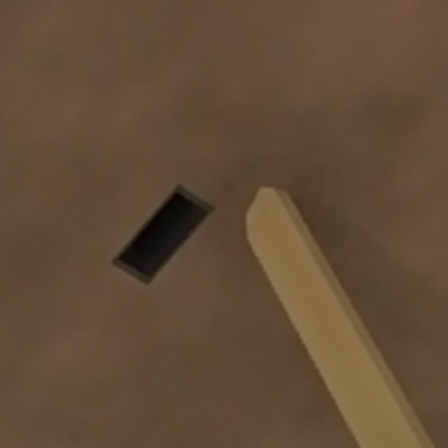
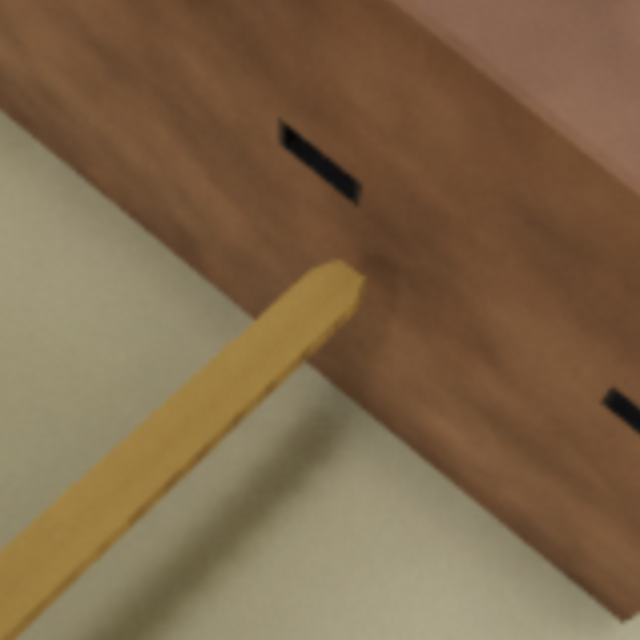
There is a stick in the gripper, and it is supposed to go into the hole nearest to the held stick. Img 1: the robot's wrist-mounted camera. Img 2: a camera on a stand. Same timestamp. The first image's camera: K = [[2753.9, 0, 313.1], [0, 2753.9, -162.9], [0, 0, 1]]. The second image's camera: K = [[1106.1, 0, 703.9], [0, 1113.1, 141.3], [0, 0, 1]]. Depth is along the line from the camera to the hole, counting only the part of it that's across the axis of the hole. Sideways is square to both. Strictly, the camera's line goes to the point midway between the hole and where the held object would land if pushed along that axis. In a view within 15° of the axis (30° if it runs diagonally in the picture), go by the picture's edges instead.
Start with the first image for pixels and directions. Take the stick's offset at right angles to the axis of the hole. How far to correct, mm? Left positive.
9.0 mm
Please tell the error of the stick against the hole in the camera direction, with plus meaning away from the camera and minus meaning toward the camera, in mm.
-1.6 mm
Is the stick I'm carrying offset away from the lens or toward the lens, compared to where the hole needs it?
It's offset toward the lens.
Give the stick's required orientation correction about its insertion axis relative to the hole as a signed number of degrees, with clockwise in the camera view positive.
17°
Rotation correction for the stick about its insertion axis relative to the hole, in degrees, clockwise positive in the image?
+17
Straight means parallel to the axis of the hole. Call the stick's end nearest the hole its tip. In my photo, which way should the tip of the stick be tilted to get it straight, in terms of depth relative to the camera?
Away from the camera
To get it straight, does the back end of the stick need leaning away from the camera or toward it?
Toward the camera
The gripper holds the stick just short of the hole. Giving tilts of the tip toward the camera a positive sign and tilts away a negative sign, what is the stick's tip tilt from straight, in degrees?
+2°
